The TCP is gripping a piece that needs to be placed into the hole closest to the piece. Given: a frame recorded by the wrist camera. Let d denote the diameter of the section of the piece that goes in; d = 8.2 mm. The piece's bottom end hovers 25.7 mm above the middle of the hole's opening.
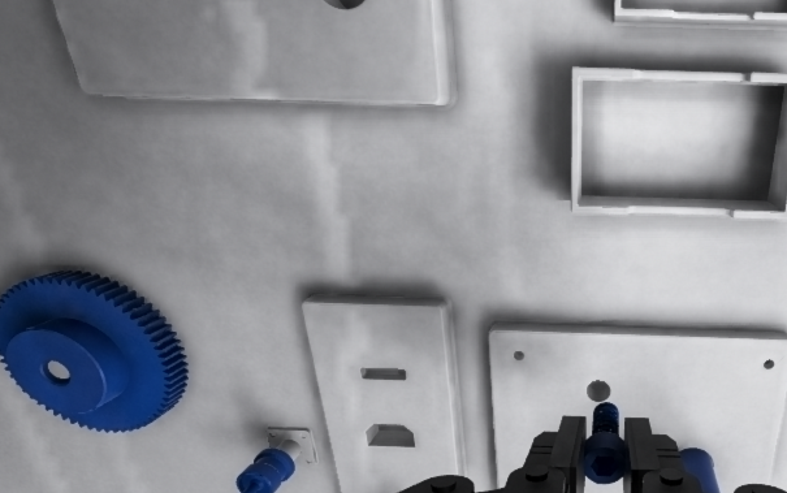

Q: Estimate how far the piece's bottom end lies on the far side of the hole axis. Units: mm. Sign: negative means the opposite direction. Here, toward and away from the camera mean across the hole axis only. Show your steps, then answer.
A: Leading end at [606, 412], hole at [598, 391]
Gap along the axis ≈ 25.7 mm
Pushed straight in, it lands at [606, 376]
Its miss has a component of 14.9 px towards the camera
Scale that way ≈ 2.4 px/mm
Offset = 14.9 / 2.4 = 6.2 mm
Answer: -6.2
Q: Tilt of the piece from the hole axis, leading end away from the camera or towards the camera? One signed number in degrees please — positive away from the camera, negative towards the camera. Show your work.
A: If it were straight, the piece would be seen about 31° from end-on
It's seen about 32° from end-on
Its tail end leans 32 - 31 = 1° away from the camera, so its leading end points towards the camera
Answer: -1
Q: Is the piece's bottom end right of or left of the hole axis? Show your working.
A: Leading end at [606, 412], hole at [598, 391]
Gap along the axis ≈ 25.7 mm
Pushed straight in, it lands at [606, 376]
Its miss has a component of 7.8 px right
Scale that way ≈ 2.71 px/mm
Offset = 7.8 / 2.71 = 2.9 mm
Answer: Right
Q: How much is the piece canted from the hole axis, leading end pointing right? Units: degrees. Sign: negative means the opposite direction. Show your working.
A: Leading end at [606, 412]
20 mm back along its center line: [604, 449]
If it were straight, that would be at [605, 447]
The difference has a component of 0.5 px left
At about 3.44 px/mm, that's 0.5 / 3.44 = 0.1 mm
Its tail end leans asin(0.1 / 20) = 0° that way
Answer: 0
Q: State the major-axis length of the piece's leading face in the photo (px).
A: 26 px
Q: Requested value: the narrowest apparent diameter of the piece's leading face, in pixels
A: 22 px
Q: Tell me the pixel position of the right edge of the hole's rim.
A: [610, 391]
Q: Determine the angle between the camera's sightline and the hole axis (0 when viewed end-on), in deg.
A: 28°
